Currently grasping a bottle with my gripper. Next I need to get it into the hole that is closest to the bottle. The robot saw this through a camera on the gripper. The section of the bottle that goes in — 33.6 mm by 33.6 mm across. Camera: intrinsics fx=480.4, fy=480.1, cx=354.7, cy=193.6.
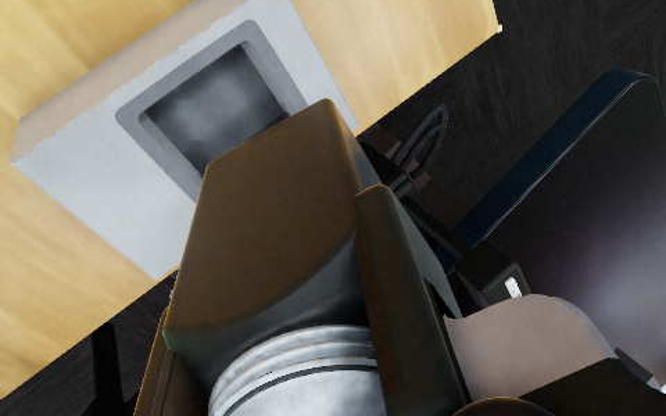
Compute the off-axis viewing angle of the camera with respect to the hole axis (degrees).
25

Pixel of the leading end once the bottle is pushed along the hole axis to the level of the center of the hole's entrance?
(250, 124)

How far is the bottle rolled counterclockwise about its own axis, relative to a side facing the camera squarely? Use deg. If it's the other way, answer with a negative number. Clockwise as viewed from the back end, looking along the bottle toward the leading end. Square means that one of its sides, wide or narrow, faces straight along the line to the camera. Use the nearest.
26

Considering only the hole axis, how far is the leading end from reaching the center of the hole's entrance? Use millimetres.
42.8 mm

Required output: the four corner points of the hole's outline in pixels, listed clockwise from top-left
(133, 117), (248, 36), (313, 136), (217, 208)

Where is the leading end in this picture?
(302, 183)

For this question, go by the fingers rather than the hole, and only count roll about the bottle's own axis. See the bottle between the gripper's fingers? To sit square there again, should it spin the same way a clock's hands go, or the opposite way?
It should spin the opposite way to a clock's hands, by 3°.

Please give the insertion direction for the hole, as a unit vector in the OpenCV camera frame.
[-0.46, -0.44, 0.77]

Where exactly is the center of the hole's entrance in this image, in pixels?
(232, 127)

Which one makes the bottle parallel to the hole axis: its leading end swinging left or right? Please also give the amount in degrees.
19 deg left

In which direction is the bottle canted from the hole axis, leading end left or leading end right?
right

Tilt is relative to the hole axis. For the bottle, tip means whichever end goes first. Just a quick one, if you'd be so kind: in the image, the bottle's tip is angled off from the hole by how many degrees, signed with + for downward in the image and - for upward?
-2°

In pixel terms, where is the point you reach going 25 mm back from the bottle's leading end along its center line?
(309, 247)

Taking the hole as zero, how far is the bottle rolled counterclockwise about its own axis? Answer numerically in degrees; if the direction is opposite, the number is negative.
1

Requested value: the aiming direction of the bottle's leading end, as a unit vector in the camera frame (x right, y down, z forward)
[-0.14, -0.52, 0.84]
